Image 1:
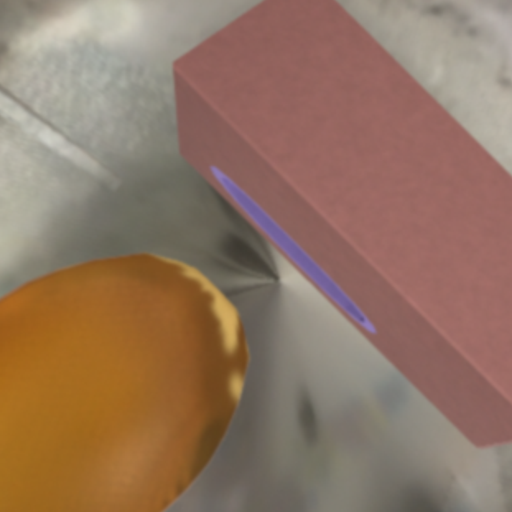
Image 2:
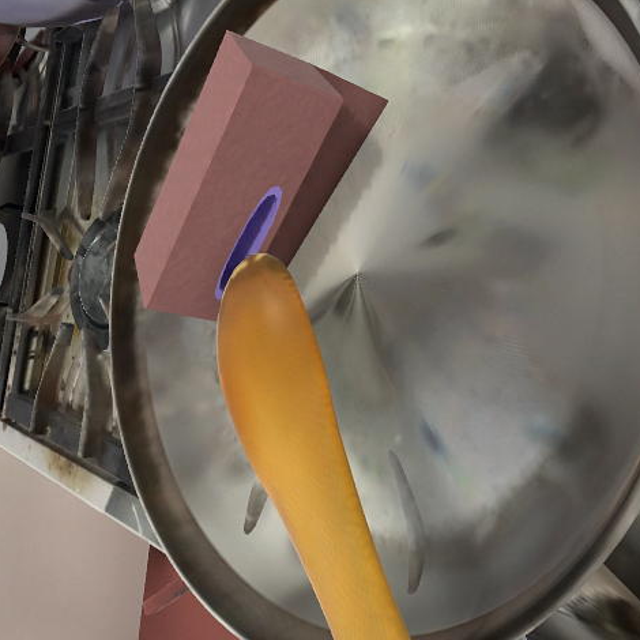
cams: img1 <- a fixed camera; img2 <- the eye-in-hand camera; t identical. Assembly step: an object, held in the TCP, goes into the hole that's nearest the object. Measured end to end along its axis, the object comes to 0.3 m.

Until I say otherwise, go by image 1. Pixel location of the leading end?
(216, 289)

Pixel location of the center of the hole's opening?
(293, 251)

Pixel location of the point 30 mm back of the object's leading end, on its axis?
(82, 403)

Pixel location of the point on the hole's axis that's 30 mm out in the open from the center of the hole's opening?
(182, 349)

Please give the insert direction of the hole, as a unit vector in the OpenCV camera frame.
[0.65, -0.66, 0.38]

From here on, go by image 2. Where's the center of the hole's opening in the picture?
(247, 245)

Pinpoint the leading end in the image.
(232, 278)

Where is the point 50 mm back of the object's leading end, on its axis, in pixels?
(276, 392)

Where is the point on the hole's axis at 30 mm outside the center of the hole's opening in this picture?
(271, 298)

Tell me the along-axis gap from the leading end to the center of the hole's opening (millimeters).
19.2 mm

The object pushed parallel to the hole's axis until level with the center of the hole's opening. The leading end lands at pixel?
(220, 245)

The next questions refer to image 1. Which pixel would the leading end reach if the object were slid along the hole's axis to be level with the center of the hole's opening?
(289, 225)

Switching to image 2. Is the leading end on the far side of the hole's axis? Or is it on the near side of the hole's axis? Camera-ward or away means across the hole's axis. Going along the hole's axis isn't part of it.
near side

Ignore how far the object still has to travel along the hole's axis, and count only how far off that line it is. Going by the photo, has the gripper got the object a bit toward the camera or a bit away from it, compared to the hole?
A bit toward the camera, 4.3 mm.

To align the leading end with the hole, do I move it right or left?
right

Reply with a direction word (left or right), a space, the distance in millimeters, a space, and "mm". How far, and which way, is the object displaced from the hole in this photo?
left 8.7 mm
